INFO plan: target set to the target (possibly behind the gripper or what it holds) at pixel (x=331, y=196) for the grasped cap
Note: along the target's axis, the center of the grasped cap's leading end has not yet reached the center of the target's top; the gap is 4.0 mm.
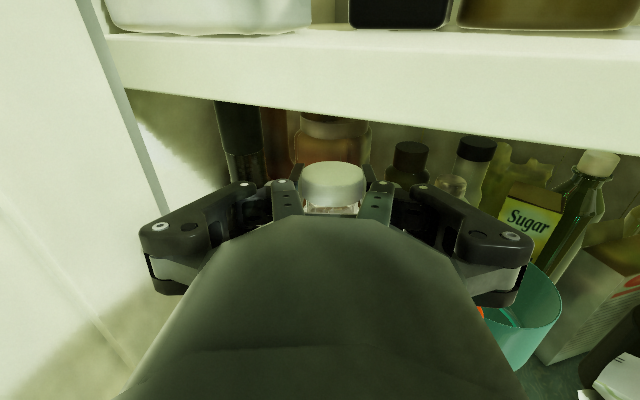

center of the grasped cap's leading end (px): (332, 191)
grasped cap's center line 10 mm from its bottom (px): (332, 177)
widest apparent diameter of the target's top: 52 px
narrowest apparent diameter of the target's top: 28 px
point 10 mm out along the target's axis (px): (332, 183)
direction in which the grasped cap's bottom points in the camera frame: [0.00, 0.88, 0.48]
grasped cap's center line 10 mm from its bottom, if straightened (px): (332, 178)
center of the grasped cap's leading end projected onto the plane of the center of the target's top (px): (332, 196)
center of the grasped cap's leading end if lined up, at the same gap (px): (331, 191)

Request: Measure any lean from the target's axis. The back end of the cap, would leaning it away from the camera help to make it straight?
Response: No

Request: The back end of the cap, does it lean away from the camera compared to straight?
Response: Yes
